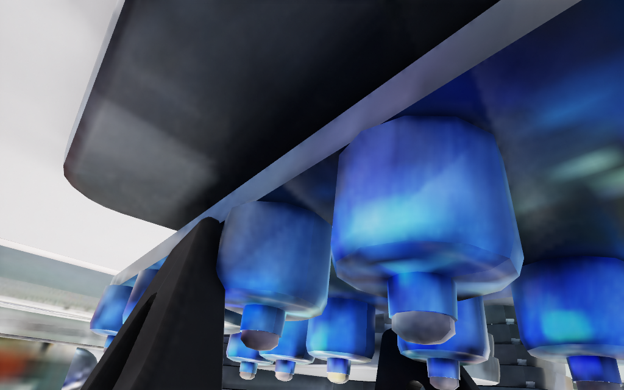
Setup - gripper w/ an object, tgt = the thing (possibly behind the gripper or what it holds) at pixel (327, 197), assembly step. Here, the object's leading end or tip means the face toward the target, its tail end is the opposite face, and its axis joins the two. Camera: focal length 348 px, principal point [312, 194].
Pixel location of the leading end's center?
[327, 254]
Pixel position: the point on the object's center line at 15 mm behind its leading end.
[321, 317]
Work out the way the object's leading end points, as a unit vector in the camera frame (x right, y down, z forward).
[0.12, -0.85, 0.52]
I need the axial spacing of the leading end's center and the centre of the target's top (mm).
16.2 mm
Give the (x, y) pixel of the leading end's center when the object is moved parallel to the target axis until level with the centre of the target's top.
[330, 197]
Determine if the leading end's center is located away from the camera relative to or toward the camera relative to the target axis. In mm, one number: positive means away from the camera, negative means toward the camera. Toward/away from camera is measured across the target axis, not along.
-0.2
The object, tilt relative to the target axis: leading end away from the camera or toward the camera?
Away
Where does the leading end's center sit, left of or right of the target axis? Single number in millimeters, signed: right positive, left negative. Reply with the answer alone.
0.6
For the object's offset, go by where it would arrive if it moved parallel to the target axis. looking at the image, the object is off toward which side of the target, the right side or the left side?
the right side
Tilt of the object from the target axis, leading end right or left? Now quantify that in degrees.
Right, 3°
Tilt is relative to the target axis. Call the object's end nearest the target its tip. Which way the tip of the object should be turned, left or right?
It should be turned to the left.
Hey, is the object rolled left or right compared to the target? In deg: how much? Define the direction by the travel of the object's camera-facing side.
0°
